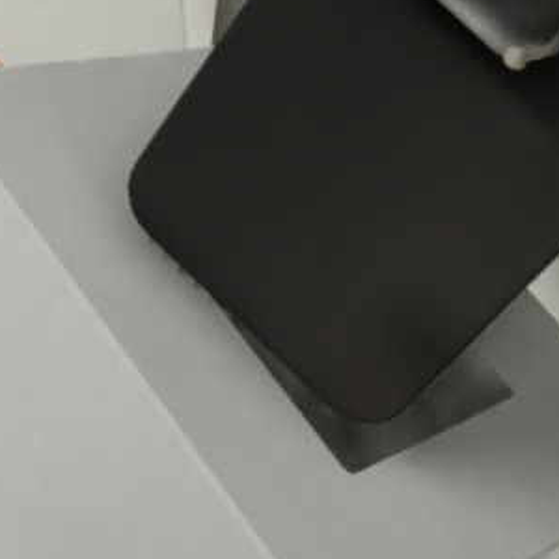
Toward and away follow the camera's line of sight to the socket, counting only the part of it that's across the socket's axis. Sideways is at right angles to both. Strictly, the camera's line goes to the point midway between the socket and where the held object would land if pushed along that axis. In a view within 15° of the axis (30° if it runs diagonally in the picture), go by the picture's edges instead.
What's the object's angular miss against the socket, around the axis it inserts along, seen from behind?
14 degrees counterclockwise
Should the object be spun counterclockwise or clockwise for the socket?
Clockwise
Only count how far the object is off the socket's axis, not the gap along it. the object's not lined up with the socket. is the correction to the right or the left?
to the right
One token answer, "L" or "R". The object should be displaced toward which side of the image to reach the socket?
R
